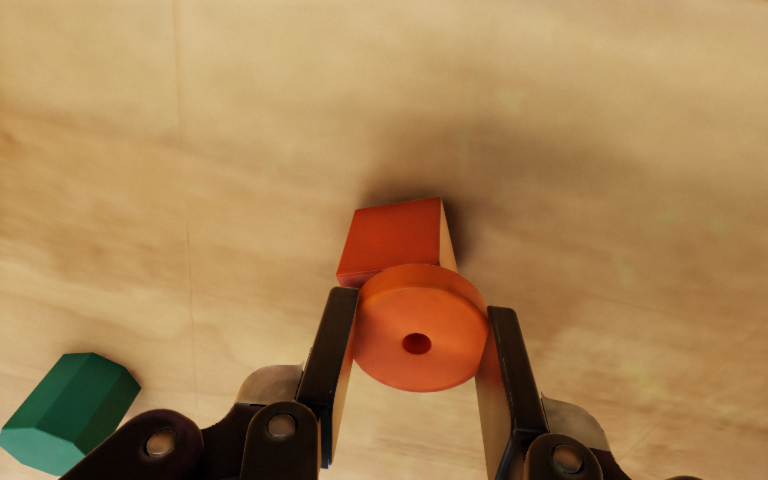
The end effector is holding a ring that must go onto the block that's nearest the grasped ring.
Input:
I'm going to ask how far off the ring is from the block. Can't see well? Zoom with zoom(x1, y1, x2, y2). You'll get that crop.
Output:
zoom(220, 90, 530, 400)
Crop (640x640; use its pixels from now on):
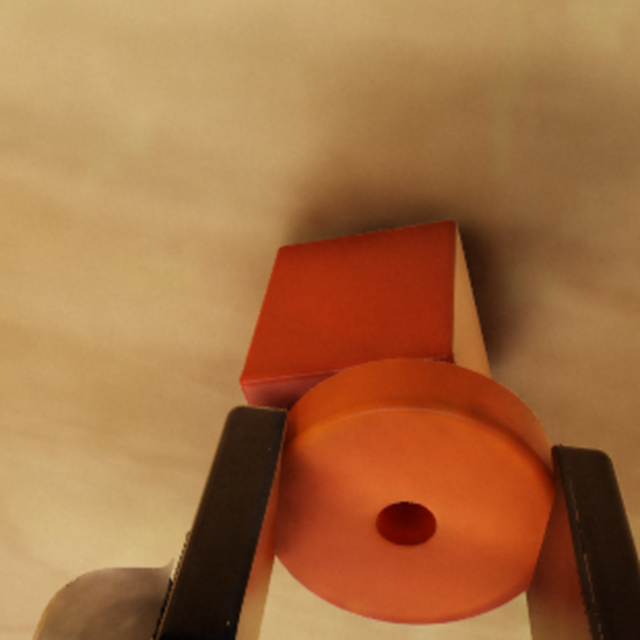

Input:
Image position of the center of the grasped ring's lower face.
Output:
(411, 471)

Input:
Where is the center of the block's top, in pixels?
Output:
(371, 461)

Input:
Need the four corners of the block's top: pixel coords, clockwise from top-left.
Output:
(233, 383), (452, 352), (498, 533), (305, 551)

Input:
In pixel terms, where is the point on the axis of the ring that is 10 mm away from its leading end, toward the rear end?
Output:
(410, 525)

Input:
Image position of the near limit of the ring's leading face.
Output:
(423, 355)

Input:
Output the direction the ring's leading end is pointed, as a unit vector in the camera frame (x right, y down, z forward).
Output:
[0.09, -0.52, 0.85]

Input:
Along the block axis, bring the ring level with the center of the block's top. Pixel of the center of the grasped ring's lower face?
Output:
(412, 461)

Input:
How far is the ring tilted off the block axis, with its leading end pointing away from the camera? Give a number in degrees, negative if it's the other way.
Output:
5

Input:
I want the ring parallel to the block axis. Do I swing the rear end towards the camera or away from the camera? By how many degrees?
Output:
Away, 5 degrees

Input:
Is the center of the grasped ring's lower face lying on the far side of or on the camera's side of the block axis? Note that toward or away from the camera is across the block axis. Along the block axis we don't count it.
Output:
Camera's side

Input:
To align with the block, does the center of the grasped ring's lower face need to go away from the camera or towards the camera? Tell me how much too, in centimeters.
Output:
Away, 0.07 cm

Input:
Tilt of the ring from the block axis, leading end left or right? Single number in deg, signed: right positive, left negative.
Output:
-1
